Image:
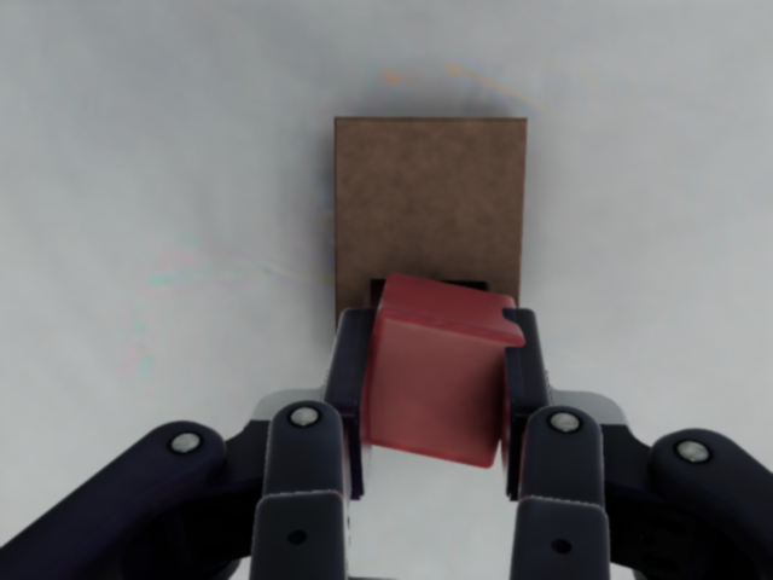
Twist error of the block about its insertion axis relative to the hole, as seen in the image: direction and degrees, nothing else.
clockwise 10.9°
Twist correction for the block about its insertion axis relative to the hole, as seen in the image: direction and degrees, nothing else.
counterclockwise 10.9°
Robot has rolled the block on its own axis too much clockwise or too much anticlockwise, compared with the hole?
clockwise
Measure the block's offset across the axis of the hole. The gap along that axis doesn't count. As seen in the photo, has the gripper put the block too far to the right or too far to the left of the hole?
It has put it too far to the right.
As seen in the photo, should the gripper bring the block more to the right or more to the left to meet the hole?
It should bring it more to the left.
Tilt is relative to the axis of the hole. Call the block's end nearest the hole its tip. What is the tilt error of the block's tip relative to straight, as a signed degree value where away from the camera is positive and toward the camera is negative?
-4.8°
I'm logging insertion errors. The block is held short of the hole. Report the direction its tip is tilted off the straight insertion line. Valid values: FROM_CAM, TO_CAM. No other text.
TO_CAM
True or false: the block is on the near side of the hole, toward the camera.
True
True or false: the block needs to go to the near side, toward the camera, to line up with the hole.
False
